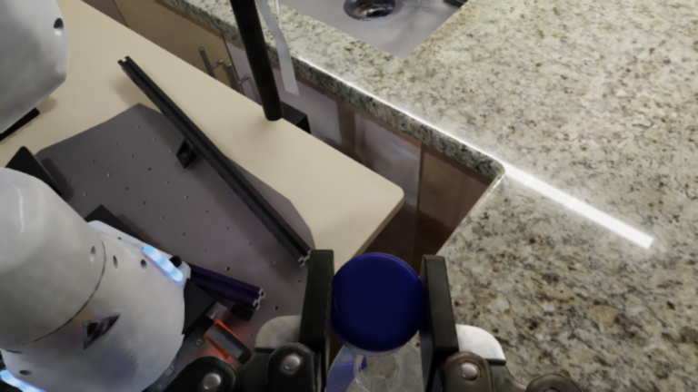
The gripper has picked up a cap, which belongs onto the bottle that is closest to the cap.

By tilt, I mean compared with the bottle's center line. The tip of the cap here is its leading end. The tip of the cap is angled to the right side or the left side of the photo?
It is angled to the left side.

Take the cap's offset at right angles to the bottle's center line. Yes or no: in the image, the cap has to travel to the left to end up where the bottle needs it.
Yes

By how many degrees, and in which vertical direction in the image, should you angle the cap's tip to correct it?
9° down

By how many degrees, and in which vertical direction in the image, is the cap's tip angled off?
9° up

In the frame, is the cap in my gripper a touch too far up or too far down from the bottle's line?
down
